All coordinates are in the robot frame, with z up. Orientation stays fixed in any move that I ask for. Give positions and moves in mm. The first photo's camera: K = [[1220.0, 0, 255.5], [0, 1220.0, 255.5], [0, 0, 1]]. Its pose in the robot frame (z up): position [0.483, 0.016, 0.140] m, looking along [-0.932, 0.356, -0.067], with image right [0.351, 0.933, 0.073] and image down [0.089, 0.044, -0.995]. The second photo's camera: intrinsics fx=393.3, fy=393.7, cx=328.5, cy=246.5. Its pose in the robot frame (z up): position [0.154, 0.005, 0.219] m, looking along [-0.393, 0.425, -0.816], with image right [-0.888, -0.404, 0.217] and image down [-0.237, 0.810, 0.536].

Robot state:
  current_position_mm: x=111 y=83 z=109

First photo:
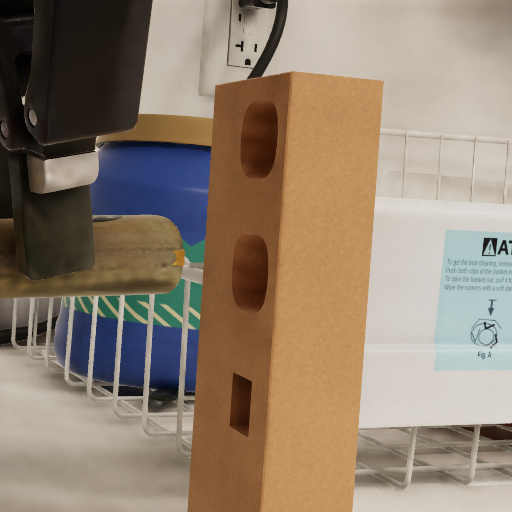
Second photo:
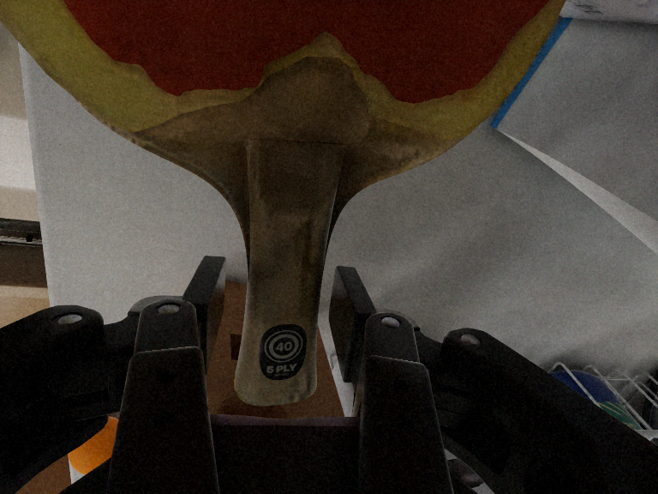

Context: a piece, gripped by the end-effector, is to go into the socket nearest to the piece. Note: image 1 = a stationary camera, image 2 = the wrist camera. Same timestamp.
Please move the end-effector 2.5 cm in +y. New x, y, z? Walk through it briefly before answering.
Now at x=111 y=83 z=109
Move by x=0 y=25 z=0
x: 111 + 0 = 111
y: 83 + 25 = 108
z: 109 + 0 = 109
Final answer: x=111 y=108 z=109

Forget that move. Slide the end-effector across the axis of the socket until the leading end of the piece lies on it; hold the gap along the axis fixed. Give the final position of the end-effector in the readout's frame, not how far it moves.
x=109 y=83 z=104
